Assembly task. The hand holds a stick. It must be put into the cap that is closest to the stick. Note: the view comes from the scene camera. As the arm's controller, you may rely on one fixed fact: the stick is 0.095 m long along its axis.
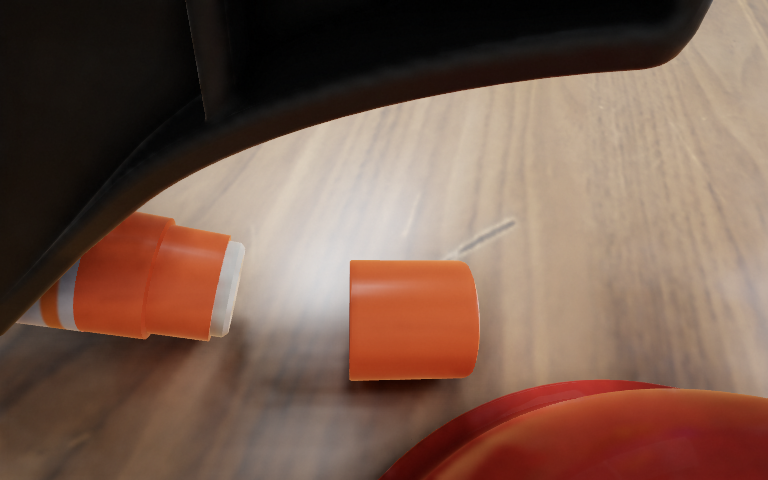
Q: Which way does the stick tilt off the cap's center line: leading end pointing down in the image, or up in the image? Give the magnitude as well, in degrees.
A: Down, 9.5°
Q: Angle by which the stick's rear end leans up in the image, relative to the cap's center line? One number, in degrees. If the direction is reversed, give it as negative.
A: 9.5
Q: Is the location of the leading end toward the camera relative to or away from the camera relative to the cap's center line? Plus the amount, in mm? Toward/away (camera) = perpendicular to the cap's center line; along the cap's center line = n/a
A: Unclear from this view: probably between 7.0 mm toward and 22.0 mm away. A closer look or another angle would help.
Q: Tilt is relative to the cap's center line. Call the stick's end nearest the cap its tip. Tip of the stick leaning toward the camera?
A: No
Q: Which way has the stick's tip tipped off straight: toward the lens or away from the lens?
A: Away from the lens, by 11.6°.
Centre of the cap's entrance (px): (349, 319)
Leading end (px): (236, 290)
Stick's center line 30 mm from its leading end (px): (86, 265)
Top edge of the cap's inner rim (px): (349, 265)
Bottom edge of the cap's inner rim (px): (349, 374)
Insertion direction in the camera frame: [1.00, 0.00, 0.07]
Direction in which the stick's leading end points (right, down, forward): [0.95, 0.19, 0.25]
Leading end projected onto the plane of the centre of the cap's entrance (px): (349, 289)
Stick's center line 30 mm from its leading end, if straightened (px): (95, 290)
